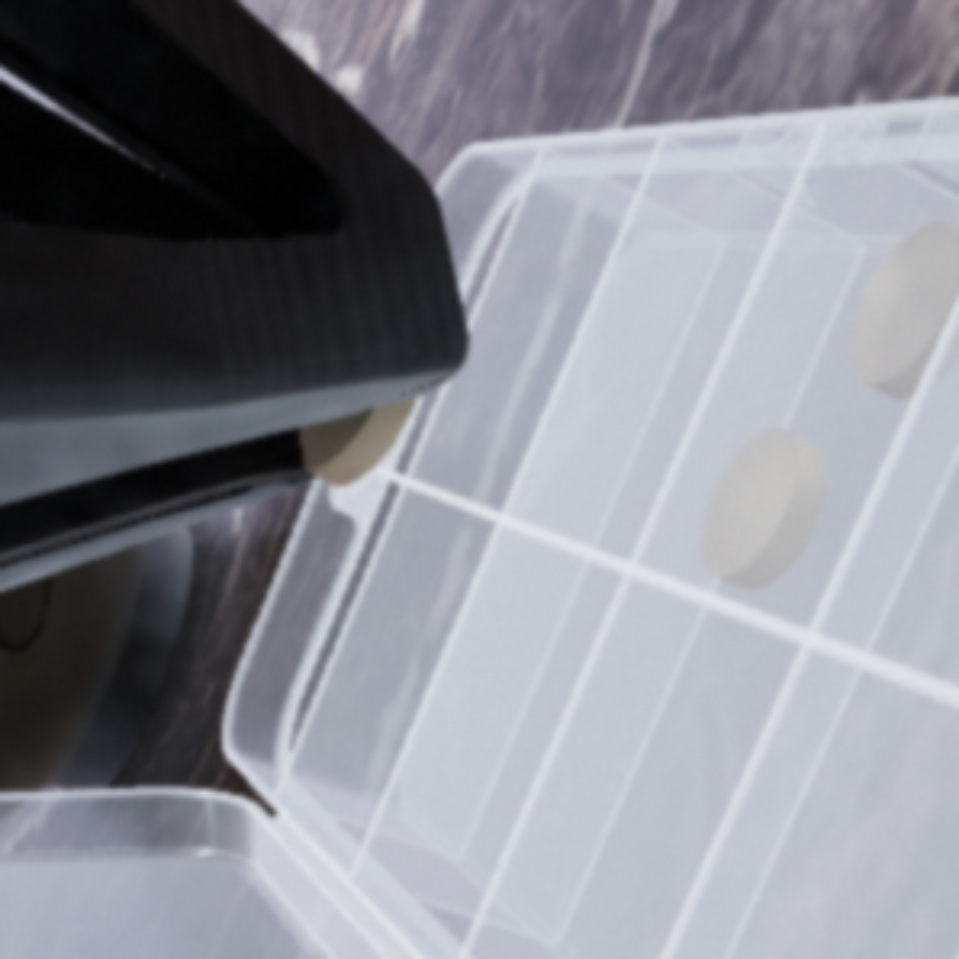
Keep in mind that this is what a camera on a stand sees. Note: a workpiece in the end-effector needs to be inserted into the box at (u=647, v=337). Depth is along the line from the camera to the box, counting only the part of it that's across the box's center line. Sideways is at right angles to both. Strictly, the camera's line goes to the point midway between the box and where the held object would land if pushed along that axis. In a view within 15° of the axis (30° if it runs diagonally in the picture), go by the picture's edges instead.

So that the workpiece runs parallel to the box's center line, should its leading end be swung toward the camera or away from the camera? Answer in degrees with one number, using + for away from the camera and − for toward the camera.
-7
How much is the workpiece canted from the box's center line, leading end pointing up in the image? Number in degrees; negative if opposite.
-7
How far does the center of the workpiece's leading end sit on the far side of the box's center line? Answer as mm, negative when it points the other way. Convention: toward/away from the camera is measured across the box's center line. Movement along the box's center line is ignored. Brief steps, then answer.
Leading end at (387, 422), box at (647, 337)
Gap along the axis ≈ 12.2 mm
Pushed straight in, it lands at (528, 483)
Its miss has a component of 47.2 px away from the camera
Scale that way ≈ 5.19 px/mm
Offset = 47.2 / 5.19 = 9.1 mm
Final answer: 9.1
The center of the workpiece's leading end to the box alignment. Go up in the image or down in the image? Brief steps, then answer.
Leading end at (387, 422), box at (647, 337)
Gap along the axis ≈ 12.2 mm
Pushed straight in, it lands at (528, 483)
Its miss has a component of 182.0 px down in the image
Scale that way ≈ 14.0 px/mm
Offset = 182.0 / 14.0 = 13.0 mm
Final answer: Up
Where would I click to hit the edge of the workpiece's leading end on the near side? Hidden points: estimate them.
(417, 440)
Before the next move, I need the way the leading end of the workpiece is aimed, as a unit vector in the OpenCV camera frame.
[0.79, 0.37, 0.49]
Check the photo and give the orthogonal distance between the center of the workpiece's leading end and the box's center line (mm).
15.9 mm
